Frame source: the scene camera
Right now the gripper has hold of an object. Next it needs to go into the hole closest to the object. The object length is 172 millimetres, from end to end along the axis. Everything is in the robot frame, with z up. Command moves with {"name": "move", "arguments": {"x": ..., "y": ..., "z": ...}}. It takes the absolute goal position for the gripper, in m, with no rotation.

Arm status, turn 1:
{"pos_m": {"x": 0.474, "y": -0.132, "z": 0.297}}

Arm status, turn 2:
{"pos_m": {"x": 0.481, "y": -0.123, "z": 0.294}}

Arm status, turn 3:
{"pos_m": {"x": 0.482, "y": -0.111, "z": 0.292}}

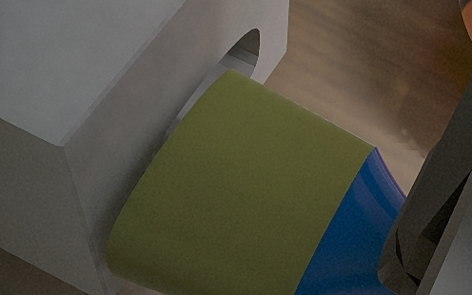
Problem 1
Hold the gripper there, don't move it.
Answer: {"name": "move", "arguments": {"x": 0.482, "y": -0.111, "z": 0.292}}
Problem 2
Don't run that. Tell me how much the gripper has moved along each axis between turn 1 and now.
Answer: {"x": 0.008, "y": 0.021, "z": -0.005}
